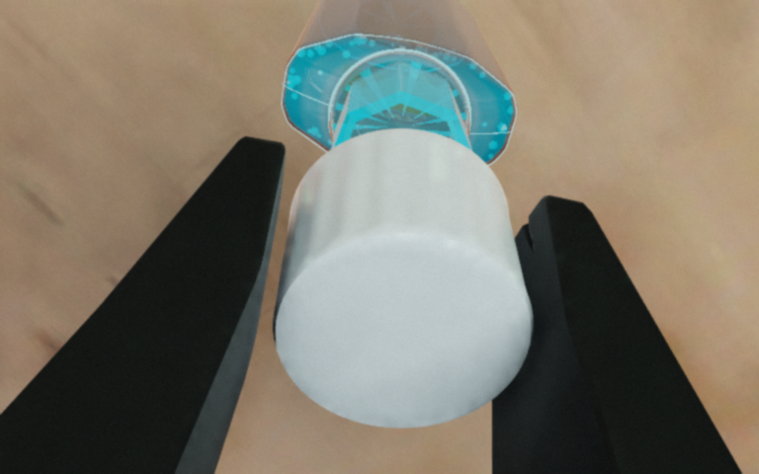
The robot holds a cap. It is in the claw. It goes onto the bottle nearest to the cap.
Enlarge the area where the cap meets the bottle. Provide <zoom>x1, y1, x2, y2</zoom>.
<zoom>180, 10, 630, 460</zoom>
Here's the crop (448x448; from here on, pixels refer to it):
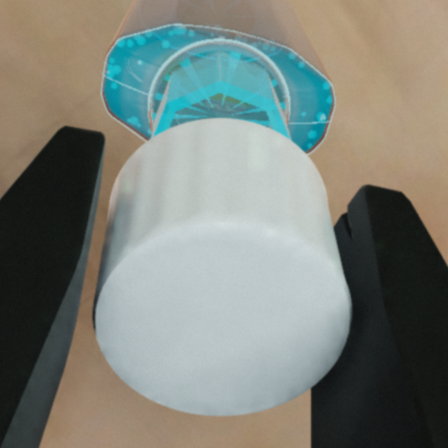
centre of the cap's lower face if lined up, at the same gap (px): x=222, y=201
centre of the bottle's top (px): x=220, y=151
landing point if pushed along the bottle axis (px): x=217, y=164
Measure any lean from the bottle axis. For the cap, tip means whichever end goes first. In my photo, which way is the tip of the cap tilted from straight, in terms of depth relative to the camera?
Toward the camera
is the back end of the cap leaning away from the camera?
yes
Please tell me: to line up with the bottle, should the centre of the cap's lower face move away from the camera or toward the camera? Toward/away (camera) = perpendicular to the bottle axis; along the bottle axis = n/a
toward
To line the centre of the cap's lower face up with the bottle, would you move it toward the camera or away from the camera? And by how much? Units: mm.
toward, 2 mm
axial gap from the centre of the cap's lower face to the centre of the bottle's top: 14 mm
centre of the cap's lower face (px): x=218, y=215
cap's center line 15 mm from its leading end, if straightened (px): x=219, y=294
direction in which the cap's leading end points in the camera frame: [0.01, -0.54, 0.84]
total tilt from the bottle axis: 5°
